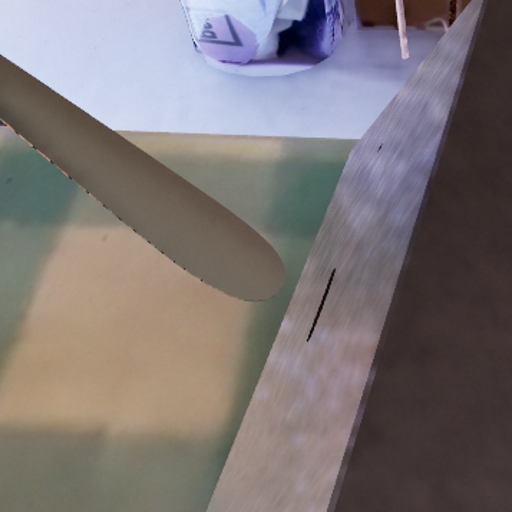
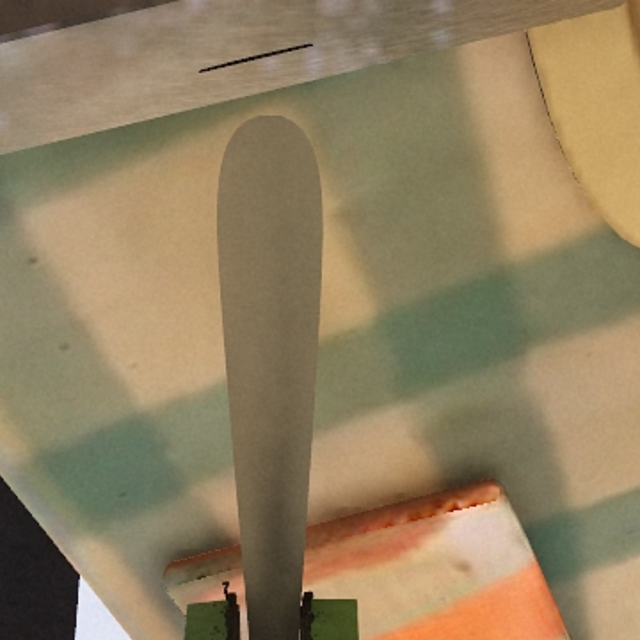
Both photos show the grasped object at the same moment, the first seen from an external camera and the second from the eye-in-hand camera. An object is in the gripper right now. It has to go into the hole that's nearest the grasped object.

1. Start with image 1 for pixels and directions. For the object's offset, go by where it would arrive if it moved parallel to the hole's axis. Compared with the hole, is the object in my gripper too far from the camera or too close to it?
It's too far from the camera.
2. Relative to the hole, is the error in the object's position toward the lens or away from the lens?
Away from the lens
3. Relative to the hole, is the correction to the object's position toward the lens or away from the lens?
Toward the lens
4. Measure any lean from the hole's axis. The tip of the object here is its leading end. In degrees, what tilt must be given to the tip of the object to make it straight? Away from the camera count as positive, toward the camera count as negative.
+12°
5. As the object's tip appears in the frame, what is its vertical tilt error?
Tip tilted down
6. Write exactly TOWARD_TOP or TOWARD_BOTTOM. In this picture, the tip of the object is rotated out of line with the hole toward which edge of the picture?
TOWARD_BOTTOM
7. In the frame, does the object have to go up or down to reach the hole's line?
It has to go up in the frame.
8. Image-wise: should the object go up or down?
Up
